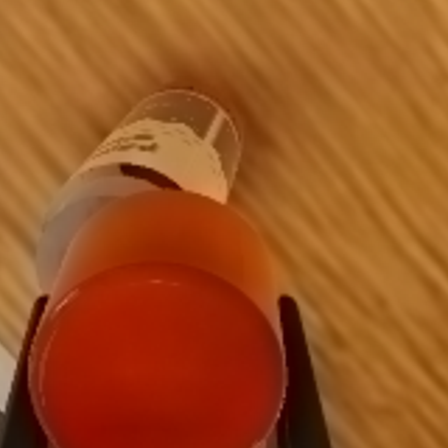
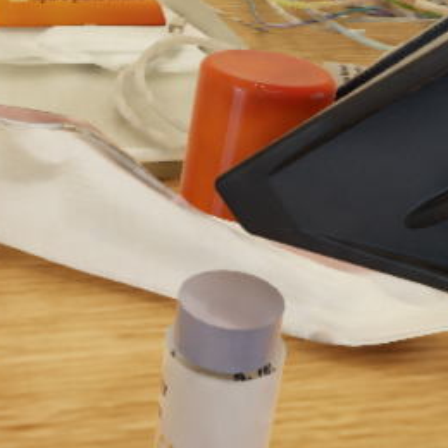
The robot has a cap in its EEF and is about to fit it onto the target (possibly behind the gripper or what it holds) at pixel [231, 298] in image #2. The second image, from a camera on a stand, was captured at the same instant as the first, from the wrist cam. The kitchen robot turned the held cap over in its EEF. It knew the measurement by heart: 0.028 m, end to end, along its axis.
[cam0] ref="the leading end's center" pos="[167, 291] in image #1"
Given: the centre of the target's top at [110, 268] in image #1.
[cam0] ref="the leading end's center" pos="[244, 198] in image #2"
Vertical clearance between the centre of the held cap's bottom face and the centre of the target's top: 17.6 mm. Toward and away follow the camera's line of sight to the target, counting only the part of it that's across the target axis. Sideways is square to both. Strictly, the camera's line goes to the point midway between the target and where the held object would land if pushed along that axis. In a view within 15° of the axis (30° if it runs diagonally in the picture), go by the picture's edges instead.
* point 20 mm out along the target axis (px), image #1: [83, 321]
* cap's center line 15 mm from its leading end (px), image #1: [164, 340]
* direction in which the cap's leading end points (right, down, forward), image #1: [-0.01, -0.17, 0.99]
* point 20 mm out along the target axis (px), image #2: [244, 213]
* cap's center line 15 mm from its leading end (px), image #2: [258, 128]
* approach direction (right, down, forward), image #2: [-0.05, 0.83, 0.55]
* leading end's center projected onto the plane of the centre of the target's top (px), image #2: [233, 270]
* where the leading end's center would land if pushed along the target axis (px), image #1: [182, 247]

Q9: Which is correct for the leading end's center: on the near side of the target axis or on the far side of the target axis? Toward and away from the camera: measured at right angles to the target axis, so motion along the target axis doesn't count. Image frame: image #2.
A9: far side

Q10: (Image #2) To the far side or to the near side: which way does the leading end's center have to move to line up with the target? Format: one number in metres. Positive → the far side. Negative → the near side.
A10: -0.011

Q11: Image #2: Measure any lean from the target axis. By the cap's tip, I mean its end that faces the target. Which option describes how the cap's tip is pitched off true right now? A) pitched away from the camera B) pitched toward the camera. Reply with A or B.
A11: B

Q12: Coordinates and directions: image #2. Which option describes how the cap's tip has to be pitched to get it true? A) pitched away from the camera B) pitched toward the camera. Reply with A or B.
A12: A

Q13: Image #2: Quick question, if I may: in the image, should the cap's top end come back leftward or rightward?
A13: It should come back 2° leftward.

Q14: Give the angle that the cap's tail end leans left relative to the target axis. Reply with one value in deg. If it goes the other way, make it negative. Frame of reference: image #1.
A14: -5
